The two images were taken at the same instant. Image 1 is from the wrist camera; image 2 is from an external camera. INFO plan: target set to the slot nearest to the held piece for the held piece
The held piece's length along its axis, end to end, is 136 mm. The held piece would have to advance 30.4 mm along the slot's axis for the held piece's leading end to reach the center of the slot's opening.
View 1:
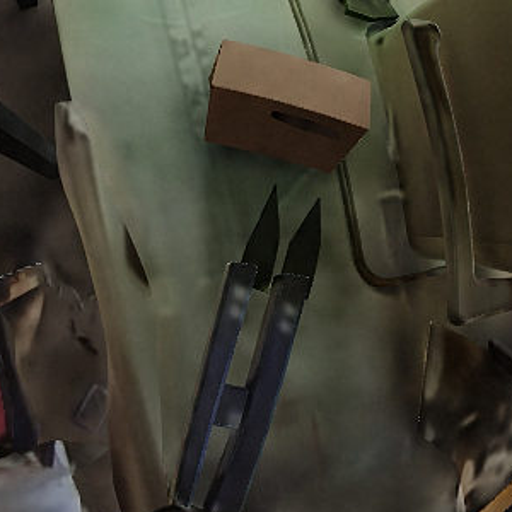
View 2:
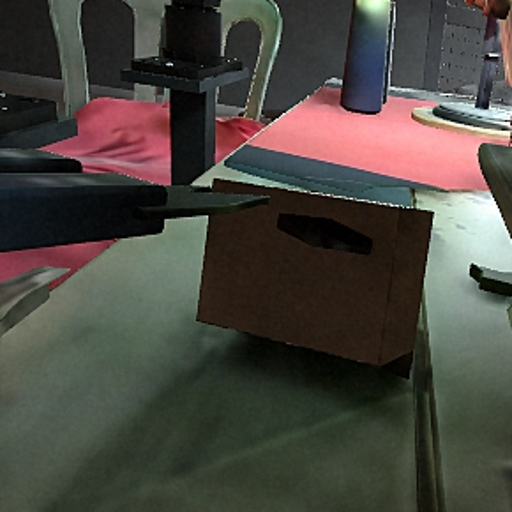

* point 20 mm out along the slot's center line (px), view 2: [275, 231]
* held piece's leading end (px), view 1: [297, 190]
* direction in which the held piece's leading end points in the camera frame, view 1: [0.26, -0.97, -0.05]
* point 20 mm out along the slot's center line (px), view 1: [301, 172]

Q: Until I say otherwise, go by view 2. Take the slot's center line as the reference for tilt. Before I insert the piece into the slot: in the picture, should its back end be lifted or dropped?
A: Lifted
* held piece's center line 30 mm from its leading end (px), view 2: [102, 201]

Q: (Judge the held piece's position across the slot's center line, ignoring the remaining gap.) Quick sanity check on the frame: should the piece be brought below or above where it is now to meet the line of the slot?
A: Below
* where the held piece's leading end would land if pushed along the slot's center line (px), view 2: [320, 203]
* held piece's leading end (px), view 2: [240, 194]
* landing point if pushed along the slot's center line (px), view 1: [308, 113]

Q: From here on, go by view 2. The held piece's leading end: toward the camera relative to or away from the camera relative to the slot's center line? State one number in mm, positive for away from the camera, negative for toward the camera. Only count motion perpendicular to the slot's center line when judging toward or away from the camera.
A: 1
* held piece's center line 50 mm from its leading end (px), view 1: [259, 346]
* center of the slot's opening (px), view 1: [307, 125]
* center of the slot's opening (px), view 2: [323, 232]

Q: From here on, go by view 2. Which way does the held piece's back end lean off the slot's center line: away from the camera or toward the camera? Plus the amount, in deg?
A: away, 2.9°

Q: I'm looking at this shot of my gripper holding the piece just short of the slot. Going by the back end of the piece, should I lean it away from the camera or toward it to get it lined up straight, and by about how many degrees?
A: Toward the camera, 2.9°
